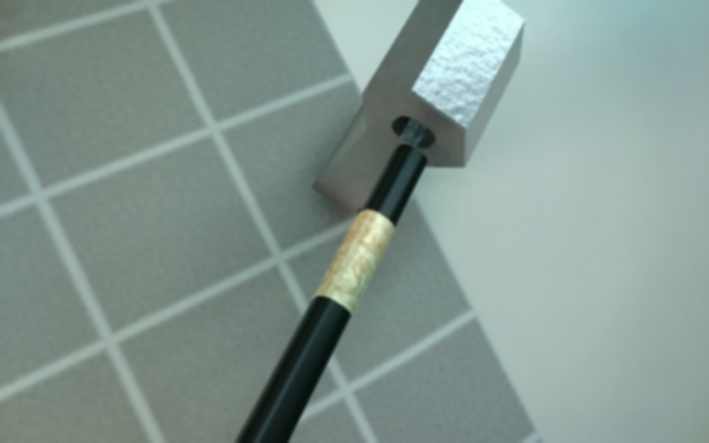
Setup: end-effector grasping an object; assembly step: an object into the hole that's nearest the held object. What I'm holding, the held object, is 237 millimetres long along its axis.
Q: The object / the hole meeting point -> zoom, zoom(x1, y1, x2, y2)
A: zoom(310, 70, 510, 270)
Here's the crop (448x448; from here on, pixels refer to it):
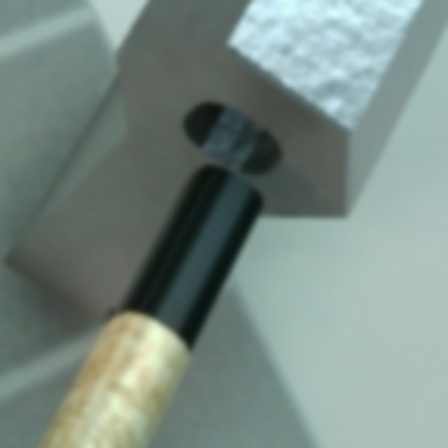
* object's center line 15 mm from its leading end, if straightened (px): [154, 321]
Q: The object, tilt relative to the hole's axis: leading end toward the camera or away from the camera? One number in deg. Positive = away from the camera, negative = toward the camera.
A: 10
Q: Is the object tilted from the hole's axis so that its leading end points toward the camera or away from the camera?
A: away
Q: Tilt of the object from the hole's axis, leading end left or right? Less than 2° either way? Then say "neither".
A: neither
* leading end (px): [226, 190]
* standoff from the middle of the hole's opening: 6 mm
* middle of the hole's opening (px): [232, 139]
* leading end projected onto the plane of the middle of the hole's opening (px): [253, 141]
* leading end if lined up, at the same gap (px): [204, 188]
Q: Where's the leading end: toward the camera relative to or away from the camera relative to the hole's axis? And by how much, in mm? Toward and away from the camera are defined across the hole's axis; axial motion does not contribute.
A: toward, 2 mm
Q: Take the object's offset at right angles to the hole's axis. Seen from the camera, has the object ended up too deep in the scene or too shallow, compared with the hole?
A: Too shallow
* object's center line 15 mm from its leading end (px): [164, 310]
